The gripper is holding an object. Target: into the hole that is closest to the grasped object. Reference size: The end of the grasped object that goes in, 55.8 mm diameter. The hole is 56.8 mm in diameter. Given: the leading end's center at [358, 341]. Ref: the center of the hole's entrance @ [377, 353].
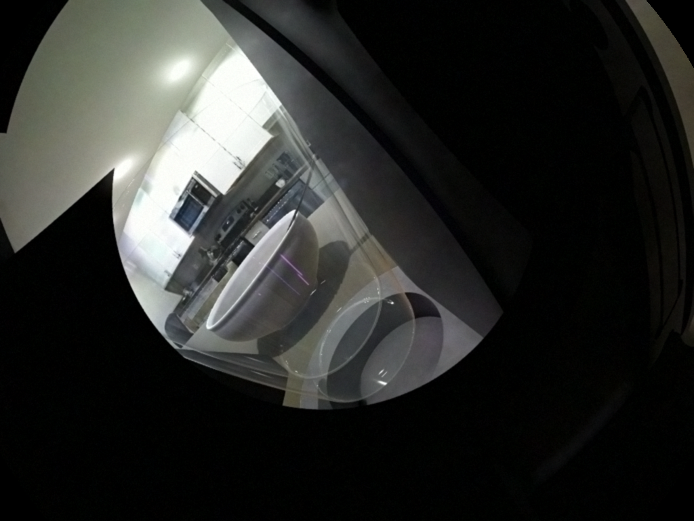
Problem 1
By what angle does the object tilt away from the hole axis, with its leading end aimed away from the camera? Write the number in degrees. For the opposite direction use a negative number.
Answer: 8

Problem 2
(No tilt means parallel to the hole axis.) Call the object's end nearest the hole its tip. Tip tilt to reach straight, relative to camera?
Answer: 8° toward the camera.

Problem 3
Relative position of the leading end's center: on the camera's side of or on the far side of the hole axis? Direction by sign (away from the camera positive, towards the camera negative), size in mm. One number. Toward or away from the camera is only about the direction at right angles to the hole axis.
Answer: 4.9

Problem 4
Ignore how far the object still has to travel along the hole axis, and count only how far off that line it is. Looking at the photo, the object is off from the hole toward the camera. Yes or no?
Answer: No

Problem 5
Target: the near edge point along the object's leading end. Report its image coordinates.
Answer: [401, 371]

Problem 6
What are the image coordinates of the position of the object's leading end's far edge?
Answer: [328, 320]

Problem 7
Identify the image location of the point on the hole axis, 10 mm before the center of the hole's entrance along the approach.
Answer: [360, 341]

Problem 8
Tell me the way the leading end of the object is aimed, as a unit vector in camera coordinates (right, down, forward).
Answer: [0.62, 0.61, 0.50]

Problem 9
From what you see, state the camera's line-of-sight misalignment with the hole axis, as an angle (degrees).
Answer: 50°

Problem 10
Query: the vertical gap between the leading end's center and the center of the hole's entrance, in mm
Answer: 7.1 mm

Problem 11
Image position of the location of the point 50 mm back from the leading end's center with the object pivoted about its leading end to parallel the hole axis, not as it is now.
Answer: [251, 261]

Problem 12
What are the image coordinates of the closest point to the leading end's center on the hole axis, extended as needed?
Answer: [365, 345]

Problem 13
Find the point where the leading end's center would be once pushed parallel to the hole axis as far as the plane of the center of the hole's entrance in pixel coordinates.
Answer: [370, 350]
